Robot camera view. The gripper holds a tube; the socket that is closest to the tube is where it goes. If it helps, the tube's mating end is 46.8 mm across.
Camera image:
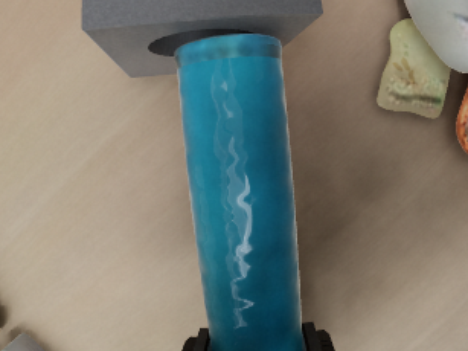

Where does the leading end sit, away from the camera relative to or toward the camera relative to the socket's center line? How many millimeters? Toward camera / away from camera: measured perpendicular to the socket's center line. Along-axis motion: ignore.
Can't tell exactly from this view: probably between 4.0 mm toward and 8.0 mm away. I'd look again from closer, or from another side.
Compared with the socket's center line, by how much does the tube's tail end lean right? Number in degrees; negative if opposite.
0
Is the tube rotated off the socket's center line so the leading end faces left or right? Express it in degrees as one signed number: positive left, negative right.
0
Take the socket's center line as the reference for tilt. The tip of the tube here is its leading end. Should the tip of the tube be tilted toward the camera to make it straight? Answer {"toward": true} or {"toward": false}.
{"toward": false}
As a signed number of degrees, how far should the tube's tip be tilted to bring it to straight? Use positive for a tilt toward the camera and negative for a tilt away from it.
-2°
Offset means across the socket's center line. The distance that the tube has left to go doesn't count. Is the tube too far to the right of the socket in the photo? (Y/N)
Y
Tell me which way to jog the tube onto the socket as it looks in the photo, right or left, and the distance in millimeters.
Left, 10.3 millimeters
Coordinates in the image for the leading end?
[227, 45]
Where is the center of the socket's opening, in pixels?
[203, 44]
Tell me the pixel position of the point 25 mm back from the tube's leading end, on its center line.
[232, 102]
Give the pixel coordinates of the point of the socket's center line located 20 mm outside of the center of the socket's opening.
[207, 89]
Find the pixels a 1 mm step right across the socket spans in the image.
2.3
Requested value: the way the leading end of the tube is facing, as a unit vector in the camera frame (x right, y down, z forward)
[-0.10, -1.00, 0.02]
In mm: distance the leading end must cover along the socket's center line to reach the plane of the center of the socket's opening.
1.4 mm
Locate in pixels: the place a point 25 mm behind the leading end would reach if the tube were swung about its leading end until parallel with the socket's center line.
[232, 102]
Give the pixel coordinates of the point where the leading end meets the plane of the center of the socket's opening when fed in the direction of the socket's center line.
[227, 42]
